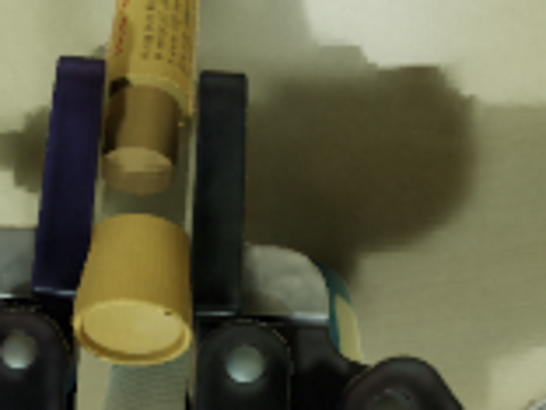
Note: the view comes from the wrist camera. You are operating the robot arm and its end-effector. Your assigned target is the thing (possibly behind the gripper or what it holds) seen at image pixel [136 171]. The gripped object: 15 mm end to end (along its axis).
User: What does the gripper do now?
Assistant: Swing the gripped object's tail end 7° further from the camera, pivoting on its leading end. Shift the gripped object 1.6 mm to the left. Then slide it straight on.
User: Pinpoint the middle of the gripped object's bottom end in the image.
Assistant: (138, 247)
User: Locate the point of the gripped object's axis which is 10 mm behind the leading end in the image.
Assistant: (134, 304)
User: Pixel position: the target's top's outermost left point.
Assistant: (97, 166)
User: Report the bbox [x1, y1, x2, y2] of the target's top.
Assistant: [98, 147, 175, 194]
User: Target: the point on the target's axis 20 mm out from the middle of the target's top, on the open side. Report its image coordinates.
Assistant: (122, 285)
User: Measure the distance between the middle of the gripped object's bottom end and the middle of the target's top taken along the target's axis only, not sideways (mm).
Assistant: 13.4
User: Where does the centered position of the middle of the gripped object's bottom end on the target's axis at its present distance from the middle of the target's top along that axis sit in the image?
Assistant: (127, 245)
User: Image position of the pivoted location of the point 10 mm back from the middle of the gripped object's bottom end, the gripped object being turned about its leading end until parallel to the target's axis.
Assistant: (131, 308)
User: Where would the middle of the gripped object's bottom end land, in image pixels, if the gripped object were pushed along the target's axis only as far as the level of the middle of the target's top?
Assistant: (147, 173)
